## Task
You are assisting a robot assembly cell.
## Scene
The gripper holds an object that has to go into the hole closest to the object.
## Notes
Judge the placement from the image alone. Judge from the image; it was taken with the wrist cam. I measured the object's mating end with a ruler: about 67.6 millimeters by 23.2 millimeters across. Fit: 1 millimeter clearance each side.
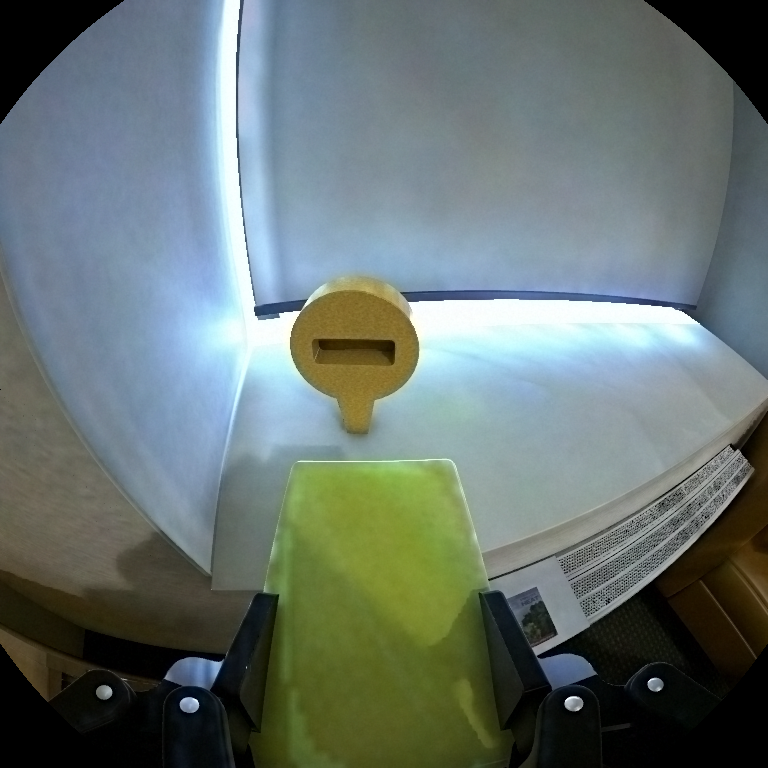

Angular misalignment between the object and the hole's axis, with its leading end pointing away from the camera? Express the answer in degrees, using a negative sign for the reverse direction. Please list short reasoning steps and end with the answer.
Leading end at x=373, y=476
50 mm back along its center line: x=376, y=583
If it were straight, that would be at x=366, y=590
The difference has a component of 6.5 px toward the camera
At about 0.85 px/mm, that's 6.5 / 0.85 = 7.6 mm
Its tail end leans asin(7.6 / 50) = 9° that way, so its leading end points away from the camera
Final answer: +9

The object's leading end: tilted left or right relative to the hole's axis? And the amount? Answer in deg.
3° left

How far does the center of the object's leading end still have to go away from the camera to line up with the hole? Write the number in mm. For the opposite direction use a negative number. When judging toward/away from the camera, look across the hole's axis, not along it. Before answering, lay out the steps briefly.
Leading end at x=373, y=476, hole at x=353, y=352
Gap along the axis ≈ 143.8 mm
Pushed straight in, it lands at x=384, y=322
Its miss has a component of 33.9 px toward the camera
Scale that way ≈ 1.08 px/mm
Offset = 33.9 / 1.08 = 31.4 mm
Final answer: +31.4

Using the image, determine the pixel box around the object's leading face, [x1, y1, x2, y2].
[294, 455, 452, 491]

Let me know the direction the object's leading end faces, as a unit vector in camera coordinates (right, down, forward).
[-0.04, -0.49, 0.87]

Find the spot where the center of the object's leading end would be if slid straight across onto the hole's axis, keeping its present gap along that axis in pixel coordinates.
x=324, y=506
